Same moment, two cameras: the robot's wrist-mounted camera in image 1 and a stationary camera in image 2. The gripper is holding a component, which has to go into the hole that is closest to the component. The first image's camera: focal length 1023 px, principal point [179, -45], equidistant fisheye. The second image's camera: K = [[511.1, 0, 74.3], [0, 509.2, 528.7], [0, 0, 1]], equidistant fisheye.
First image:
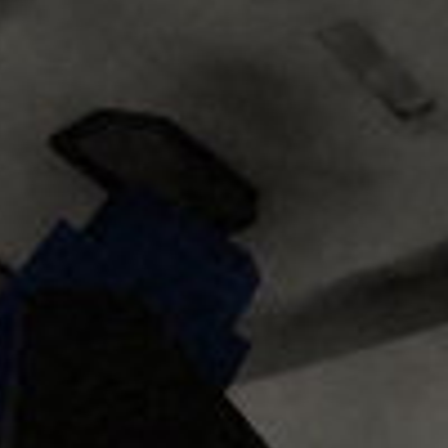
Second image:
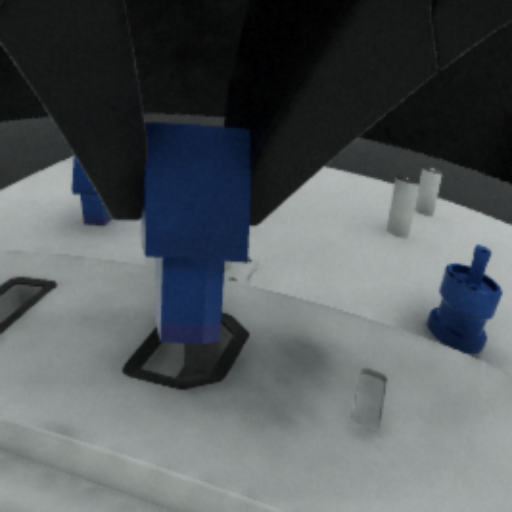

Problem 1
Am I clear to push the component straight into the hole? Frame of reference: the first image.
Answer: No. Swing the component's rear end 17 degrees right and 8 degrees to the far side, pivoting on its leading end. Roll it 25 degrees clockwise, as seen from its rear end. Move the component 3.5 mm left and 2.5 mm to the near side. Then push it straight in.

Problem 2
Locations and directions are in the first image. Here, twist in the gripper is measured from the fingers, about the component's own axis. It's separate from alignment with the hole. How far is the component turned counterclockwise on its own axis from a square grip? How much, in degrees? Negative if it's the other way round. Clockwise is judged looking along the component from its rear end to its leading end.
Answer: -2

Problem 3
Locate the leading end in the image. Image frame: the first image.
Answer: [185, 239]

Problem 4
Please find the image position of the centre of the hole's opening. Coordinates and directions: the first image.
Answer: [164, 178]

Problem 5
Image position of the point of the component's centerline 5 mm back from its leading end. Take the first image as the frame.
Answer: [163, 271]

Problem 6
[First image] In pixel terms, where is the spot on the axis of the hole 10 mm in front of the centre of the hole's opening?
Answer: [146, 256]

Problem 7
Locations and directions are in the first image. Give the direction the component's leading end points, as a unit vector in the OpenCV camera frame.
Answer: [0.43, -0.45, 0.78]

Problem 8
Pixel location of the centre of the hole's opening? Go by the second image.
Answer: [193, 344]

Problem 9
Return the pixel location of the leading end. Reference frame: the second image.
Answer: [184, 328]

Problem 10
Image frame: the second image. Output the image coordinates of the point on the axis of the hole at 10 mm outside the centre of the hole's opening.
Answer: [194, 286]

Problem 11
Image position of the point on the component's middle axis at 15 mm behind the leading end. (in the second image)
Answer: [187, 223]

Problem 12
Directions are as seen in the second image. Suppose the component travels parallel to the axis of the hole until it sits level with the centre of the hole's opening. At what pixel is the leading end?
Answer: [184, 358]

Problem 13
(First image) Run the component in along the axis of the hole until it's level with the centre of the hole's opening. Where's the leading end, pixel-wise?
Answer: [193, 198]
